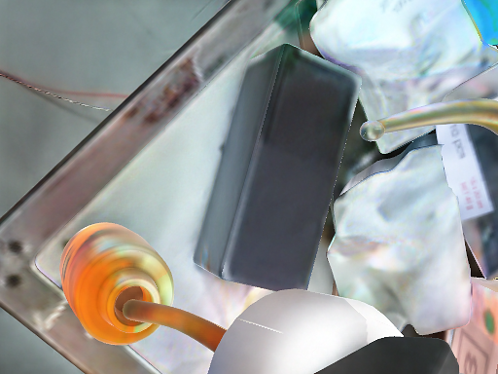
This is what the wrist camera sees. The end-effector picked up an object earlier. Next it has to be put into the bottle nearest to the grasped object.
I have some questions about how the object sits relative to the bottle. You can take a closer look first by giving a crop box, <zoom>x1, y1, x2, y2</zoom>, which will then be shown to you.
<zoom>70, 230, 190, 350</zoom>
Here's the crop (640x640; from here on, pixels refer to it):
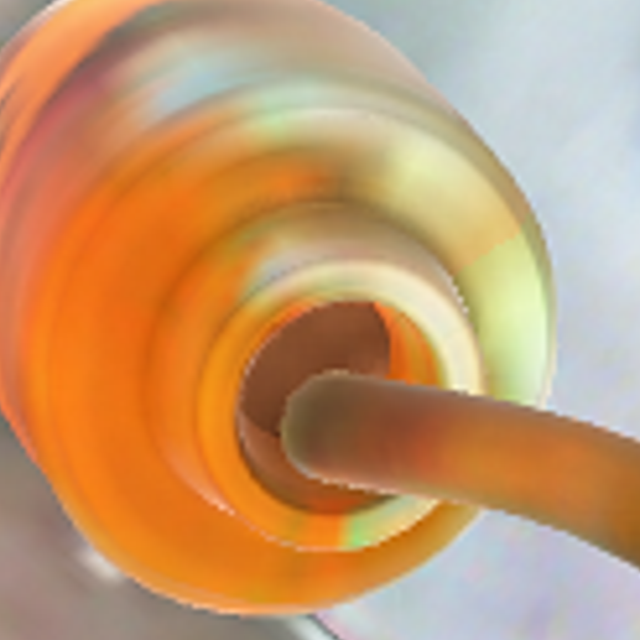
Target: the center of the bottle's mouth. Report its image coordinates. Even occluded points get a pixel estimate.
[344, 405]
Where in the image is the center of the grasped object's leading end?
[328, 423]
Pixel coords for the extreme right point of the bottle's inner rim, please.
[449, 395]
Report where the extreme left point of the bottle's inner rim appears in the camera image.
[236, 416]
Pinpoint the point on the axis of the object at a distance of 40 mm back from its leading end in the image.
[597, 535]
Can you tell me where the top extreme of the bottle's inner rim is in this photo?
[344, 300]
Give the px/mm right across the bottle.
14.5
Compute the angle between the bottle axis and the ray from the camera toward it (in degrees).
17 deg
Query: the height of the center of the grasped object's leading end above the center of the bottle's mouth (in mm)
17.5 mm
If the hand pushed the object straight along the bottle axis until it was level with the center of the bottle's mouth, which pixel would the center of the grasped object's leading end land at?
[286, 363]
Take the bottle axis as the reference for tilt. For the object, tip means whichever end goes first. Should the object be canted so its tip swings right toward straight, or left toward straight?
Right
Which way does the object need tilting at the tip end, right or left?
Right
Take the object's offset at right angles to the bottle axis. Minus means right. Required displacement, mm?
-4.0 mm
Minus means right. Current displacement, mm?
4.0 mm
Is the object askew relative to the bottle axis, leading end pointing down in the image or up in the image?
down
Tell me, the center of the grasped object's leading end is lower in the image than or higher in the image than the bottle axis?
higher
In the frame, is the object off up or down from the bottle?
up
